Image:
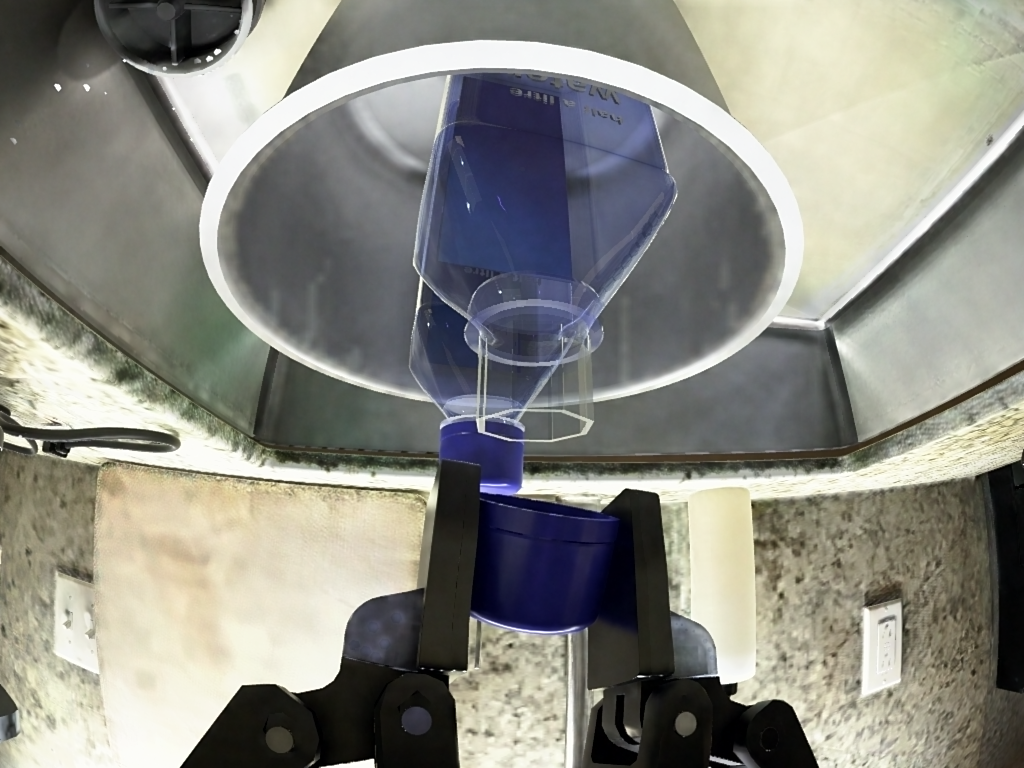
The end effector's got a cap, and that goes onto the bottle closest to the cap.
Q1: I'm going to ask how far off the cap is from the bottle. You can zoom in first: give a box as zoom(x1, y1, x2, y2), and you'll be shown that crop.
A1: zoom(390, 380, 720, 710)
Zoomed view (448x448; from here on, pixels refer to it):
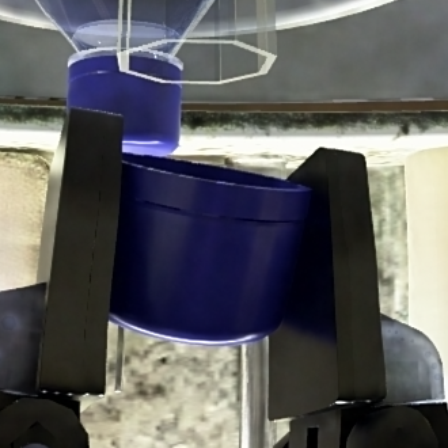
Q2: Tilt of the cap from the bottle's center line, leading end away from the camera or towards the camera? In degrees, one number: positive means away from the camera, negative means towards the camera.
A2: -12
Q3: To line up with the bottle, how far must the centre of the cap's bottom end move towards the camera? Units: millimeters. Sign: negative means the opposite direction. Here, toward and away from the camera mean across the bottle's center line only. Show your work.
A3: Leading end at (205, 170), bottle at (195, 63)
Gap along the axis ≈ 17.4 mm
Pushed straight on, it lands at (205, 57)
Its miss has a component of 6.7 px towards the camera
Scale that way ≈ 1.83 px/mm
Offset = 6.7 / 1.83 = 3.7 mm
Answer: -3.7
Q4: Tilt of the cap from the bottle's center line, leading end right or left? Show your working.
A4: Leading end at (205, 170)
20 mm back along its center line: (180, 299)
If it were straight, that would be at (204, 306)
The difference has a component of 23.6 px left
At about 6.89 px/mm, that's 23.6 / 6.89 = 3.4 mm
Its tail end leans asin(3.4 / 20) = 10° that way, so its leading end points right
Answer: Right
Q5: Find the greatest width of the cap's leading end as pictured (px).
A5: 215 px
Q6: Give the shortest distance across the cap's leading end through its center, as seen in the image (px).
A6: 17 px
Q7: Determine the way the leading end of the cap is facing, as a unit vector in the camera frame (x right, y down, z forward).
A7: [0.18, -0.97, 0.16]
